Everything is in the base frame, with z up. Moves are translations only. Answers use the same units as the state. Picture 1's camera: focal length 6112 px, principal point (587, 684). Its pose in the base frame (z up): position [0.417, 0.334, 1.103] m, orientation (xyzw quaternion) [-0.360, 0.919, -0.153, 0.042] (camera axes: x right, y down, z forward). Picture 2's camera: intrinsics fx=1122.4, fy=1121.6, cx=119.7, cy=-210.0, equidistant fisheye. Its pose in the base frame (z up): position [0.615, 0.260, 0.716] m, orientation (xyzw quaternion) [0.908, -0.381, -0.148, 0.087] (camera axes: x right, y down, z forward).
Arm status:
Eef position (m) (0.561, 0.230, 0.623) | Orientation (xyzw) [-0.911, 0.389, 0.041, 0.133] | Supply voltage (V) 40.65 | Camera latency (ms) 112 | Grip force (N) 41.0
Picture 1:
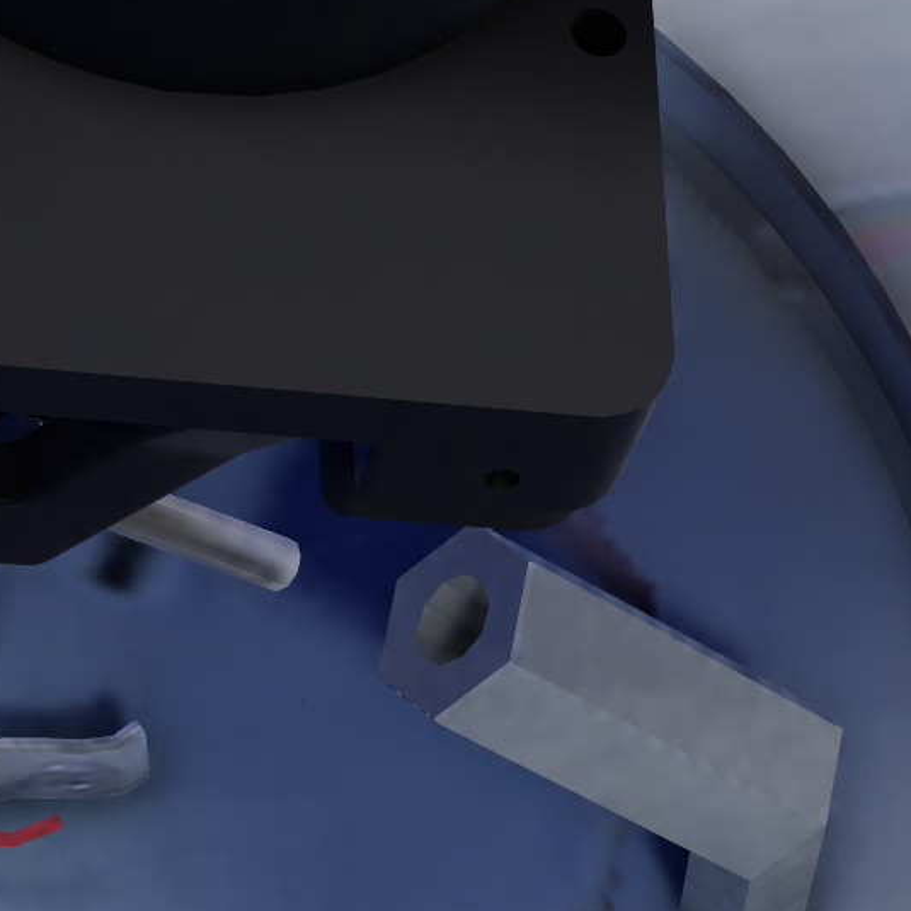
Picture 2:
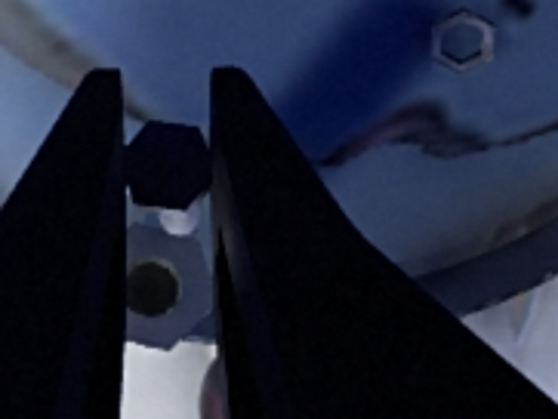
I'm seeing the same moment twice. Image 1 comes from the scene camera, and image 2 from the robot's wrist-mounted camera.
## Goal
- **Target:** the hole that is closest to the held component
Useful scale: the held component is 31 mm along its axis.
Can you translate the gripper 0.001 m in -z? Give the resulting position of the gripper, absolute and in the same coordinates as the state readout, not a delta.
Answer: (0.561, 0.230, 0.622)
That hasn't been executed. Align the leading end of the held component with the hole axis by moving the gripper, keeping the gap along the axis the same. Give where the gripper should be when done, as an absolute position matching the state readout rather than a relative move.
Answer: (0.555, 0.228, 0.629)
